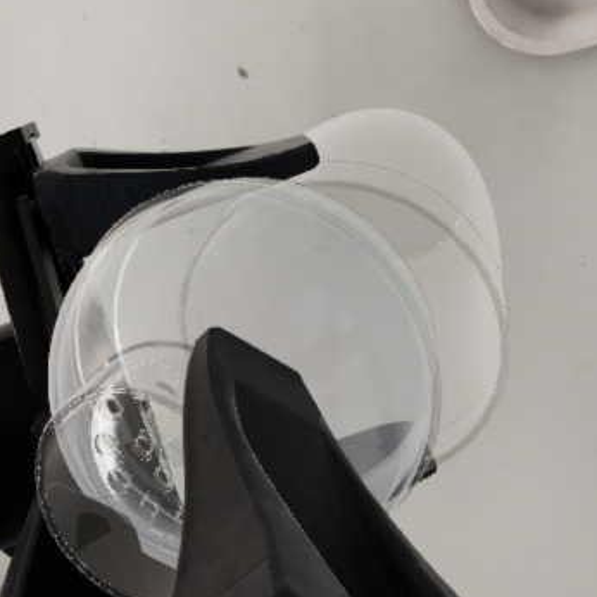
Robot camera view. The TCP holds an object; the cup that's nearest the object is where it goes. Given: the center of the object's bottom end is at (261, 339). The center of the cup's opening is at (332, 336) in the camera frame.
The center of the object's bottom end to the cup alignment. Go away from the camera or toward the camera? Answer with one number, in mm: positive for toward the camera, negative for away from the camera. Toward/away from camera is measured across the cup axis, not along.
-2.3
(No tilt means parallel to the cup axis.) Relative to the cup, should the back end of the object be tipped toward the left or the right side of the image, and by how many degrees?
Toward the right side, 4 degrees
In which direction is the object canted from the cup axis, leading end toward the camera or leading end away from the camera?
Away
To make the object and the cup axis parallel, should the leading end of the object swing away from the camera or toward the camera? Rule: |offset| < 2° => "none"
Toward
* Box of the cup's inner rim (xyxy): [185, 186, 501, 475]
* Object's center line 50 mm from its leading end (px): (191, 430)
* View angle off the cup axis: 26°
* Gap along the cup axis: 23.1 mm
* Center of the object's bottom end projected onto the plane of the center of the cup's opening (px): (280, 303)
